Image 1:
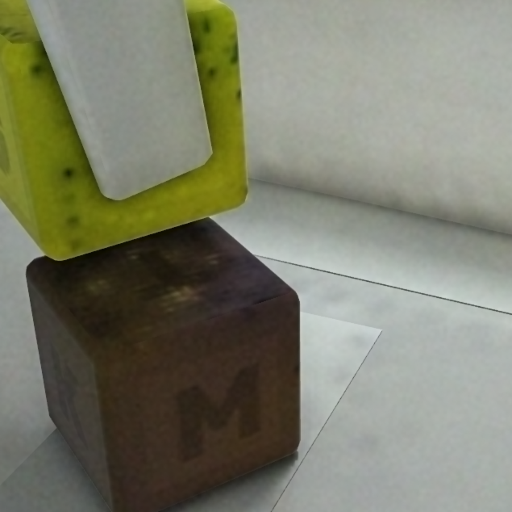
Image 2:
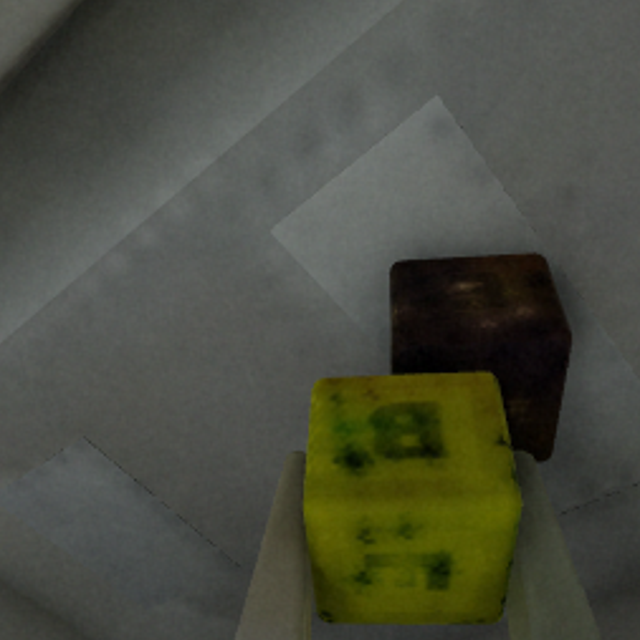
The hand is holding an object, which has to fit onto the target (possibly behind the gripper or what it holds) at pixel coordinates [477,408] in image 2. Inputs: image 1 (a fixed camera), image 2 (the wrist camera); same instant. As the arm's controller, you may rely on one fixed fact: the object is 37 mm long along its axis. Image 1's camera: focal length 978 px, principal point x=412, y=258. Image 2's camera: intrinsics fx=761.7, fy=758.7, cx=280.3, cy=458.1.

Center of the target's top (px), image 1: x=160, y=273
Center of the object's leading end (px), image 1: x=116, y=195
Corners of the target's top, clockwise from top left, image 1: x=23, y=256, x=206, y=209, x=300, y=290, x=100, y=355
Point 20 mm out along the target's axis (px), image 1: x=150, y=167
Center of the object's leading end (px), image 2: x=402, y=435
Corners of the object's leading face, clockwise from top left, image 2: x=312, y=373, x=496, y=366, x=482, y=490, x=324, y=493
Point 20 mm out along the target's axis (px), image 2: x=487, y=471
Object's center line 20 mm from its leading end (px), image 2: x=406, y=505
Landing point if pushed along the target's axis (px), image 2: x=401, y=412
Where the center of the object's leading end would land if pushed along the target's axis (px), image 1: x=120, y=234

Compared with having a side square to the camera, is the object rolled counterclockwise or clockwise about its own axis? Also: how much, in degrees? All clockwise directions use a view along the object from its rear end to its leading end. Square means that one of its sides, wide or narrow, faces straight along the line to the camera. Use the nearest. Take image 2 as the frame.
3 deg clockwise

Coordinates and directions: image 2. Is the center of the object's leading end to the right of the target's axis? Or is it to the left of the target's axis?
Left

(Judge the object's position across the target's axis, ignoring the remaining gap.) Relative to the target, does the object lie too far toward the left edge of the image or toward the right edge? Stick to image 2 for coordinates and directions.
It lies too far toward the left edge.

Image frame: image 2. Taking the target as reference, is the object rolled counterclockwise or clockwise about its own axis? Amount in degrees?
0 deg

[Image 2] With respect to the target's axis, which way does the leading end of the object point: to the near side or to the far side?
Near side

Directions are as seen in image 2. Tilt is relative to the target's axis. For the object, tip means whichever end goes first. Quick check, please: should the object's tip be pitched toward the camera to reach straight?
No

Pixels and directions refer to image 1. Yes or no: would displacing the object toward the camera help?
Yes

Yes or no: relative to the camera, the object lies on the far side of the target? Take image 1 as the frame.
Yes

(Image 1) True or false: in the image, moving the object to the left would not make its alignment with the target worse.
False

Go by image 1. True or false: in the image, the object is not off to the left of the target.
False
